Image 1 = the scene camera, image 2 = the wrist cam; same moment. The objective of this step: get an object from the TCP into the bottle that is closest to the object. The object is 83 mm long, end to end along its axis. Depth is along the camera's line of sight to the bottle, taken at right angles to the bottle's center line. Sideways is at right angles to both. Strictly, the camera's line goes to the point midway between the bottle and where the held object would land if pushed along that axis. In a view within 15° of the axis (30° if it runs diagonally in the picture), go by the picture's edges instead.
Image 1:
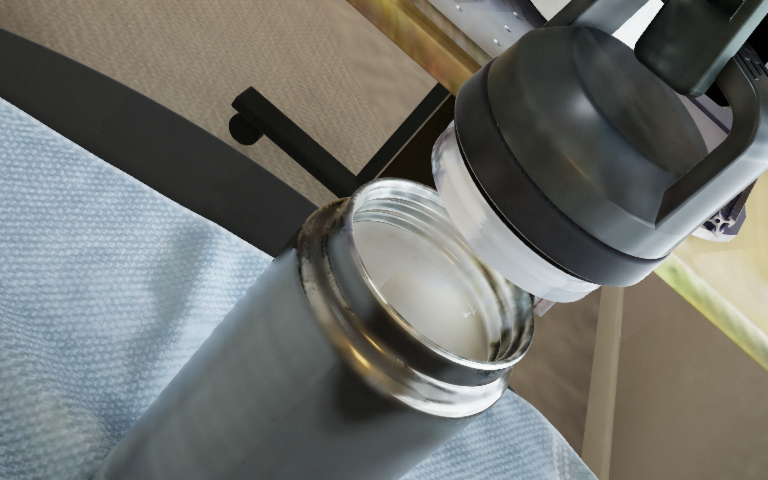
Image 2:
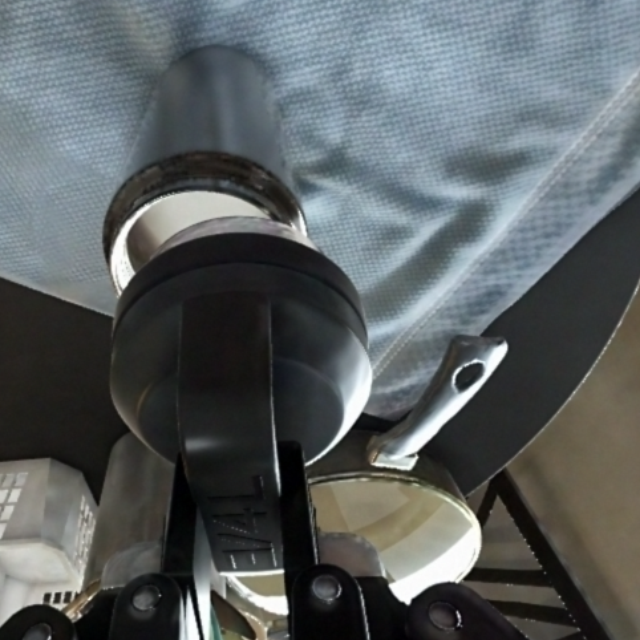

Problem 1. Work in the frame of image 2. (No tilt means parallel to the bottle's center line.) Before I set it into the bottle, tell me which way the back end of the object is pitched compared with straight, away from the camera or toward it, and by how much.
Away from the camera by 3°

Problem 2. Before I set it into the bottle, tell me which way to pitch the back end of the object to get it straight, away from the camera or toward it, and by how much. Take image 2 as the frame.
Toward the camera by 3°

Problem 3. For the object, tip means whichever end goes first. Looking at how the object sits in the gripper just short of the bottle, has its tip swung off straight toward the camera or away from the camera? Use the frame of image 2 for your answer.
Its tip has swung 3° toward the camera.

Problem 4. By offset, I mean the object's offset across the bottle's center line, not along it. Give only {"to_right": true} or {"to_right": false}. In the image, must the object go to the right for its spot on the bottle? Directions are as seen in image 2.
{"to_right": false}

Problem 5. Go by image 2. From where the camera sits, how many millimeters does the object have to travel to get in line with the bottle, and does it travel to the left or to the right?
12.8 mm, to the left

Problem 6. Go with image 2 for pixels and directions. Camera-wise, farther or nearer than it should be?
Nearer
